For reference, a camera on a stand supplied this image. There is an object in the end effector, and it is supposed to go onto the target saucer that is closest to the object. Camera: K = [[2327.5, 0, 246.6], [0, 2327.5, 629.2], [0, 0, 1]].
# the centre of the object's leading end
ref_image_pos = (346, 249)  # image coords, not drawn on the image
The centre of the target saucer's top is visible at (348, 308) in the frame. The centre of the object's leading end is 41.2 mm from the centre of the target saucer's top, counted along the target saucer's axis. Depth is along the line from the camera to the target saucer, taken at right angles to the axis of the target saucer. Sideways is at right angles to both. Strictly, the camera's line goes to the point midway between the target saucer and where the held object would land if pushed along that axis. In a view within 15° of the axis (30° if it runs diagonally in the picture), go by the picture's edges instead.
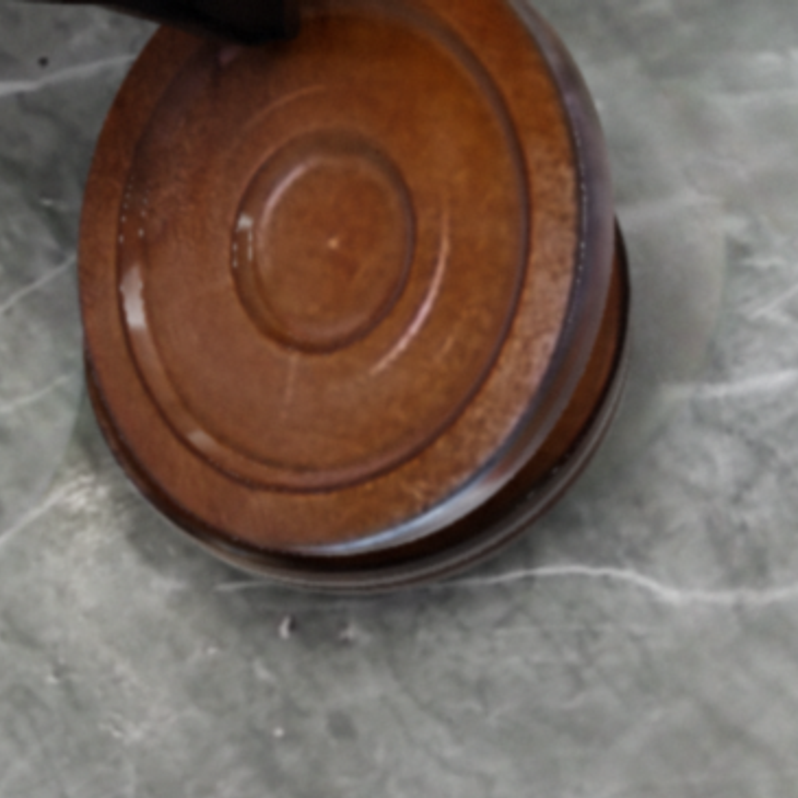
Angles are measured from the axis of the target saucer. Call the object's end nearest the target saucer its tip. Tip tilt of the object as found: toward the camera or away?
As found, the tip is tilted 6° away from the camera.
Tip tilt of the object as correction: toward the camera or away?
As correction, the tip should be tilted 6° toward the camera.
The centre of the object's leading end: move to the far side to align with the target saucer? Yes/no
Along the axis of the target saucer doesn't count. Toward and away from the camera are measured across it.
yes
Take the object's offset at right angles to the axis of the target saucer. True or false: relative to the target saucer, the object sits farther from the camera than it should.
False
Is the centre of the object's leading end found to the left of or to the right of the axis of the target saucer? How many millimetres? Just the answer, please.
4.4 mm right
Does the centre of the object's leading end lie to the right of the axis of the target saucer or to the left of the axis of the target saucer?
right
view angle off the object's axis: 35°
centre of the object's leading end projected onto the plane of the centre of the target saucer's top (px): (386, 339)
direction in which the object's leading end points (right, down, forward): [0.60, -0.03, 0.80]
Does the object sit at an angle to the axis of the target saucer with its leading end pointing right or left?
right
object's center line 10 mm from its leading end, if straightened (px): (336, 225)
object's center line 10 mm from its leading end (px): (315, 243)
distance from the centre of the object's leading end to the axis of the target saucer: 10.9 mm
